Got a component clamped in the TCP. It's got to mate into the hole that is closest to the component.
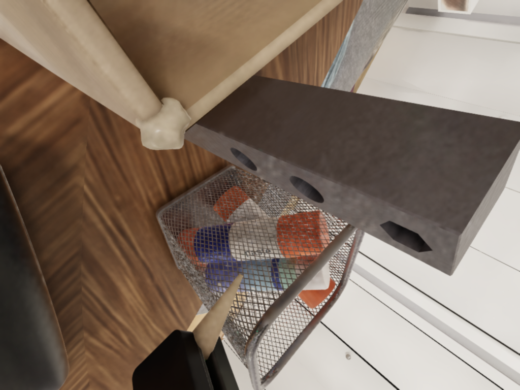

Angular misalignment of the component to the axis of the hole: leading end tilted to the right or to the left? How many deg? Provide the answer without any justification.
left, 7°
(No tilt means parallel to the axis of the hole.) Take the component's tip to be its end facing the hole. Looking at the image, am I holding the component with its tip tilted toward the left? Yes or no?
Yes
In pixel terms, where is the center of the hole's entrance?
(306, 189)
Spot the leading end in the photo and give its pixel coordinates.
(241, 274)
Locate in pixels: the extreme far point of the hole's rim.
(302, 194)
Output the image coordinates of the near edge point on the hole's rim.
(310, 184)
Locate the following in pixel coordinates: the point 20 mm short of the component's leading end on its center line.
(206, 333)
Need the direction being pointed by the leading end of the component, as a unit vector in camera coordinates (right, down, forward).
[0.51, -0.85, 0.11]
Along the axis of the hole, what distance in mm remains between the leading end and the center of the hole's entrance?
33.4 mm
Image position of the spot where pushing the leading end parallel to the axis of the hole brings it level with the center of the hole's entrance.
(305, 190)
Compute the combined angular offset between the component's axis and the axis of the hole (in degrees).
8°
